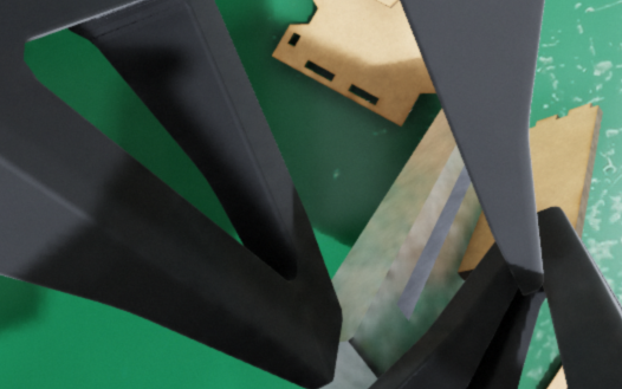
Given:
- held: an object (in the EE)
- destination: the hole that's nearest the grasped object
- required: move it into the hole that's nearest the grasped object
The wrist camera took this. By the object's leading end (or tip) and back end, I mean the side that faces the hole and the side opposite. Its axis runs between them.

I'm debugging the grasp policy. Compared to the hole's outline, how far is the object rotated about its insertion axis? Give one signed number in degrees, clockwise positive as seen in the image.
-2°
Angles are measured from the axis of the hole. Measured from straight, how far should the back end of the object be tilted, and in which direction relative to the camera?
3°, away from the camera
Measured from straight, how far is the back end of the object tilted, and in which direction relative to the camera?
3°, toward the camera
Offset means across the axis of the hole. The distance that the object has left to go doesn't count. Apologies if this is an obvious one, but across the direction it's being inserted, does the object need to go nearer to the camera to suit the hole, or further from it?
nearer
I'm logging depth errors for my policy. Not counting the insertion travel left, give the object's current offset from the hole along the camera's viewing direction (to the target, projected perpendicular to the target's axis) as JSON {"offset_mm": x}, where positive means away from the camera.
{"offset_mm": 17}
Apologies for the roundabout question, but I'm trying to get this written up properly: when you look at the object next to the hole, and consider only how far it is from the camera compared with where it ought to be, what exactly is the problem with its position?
It's too far from the camera
